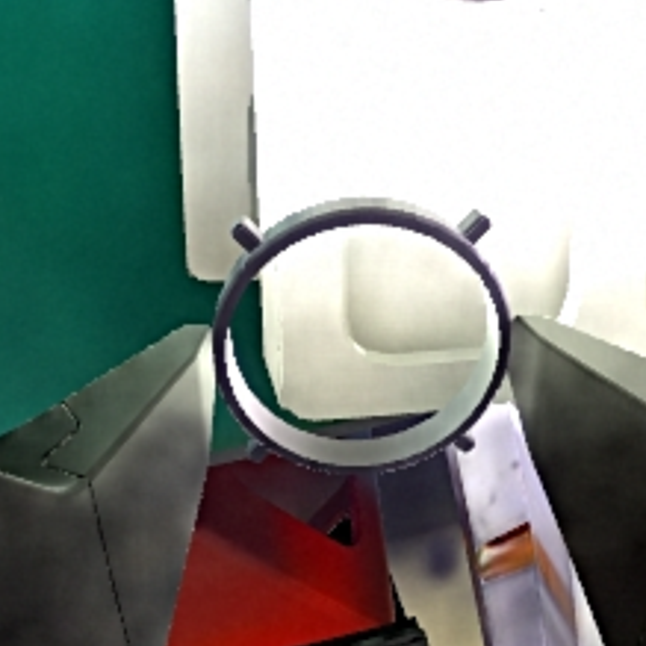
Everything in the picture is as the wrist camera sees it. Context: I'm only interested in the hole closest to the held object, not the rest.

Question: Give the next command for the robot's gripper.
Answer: Swing the held object's back end 6° to the right and 7° toward the top of the picture, pivoting on its leading end. Move the held object 25.6 mm to the right and 11.1 mm toward the top of the picture. Then slide it straight in.

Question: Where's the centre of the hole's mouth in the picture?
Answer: (471, 232)

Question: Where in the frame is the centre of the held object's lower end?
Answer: (360, 333)

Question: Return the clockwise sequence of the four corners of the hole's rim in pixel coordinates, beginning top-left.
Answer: (338, 95), (592, 96), (577, 349), (339, 371)

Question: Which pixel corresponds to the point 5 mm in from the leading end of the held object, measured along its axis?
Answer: (363, 348)

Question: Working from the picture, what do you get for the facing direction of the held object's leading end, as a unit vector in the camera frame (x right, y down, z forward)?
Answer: [0.00, -0.28, 0.96]

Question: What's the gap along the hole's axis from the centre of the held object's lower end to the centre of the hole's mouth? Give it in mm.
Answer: 22.0 mm

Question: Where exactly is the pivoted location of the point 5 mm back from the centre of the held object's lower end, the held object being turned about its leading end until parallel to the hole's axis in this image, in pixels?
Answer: (366, 344)

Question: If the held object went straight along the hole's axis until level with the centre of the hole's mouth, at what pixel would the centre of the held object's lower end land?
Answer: (338, 293)
